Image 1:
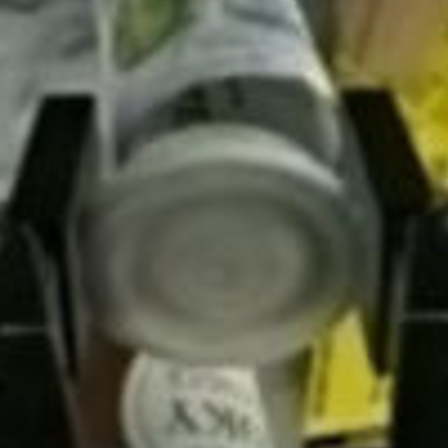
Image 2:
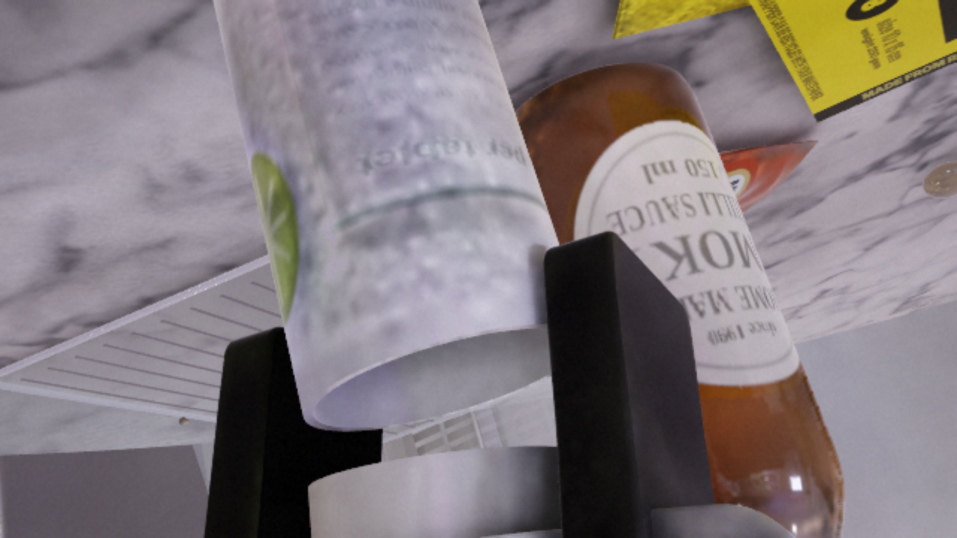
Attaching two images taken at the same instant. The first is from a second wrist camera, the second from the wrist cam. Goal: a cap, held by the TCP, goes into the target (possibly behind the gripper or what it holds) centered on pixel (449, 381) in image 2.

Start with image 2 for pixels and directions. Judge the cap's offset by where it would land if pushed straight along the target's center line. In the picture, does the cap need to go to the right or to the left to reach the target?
It needs to go to the right.
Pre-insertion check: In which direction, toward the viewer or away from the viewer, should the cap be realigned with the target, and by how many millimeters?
Toward the viewer, 2 mm
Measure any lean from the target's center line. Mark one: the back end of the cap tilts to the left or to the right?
left
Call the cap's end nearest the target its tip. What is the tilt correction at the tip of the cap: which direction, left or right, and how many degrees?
Left, 8.2°
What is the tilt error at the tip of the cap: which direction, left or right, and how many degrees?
Right, 8.2°
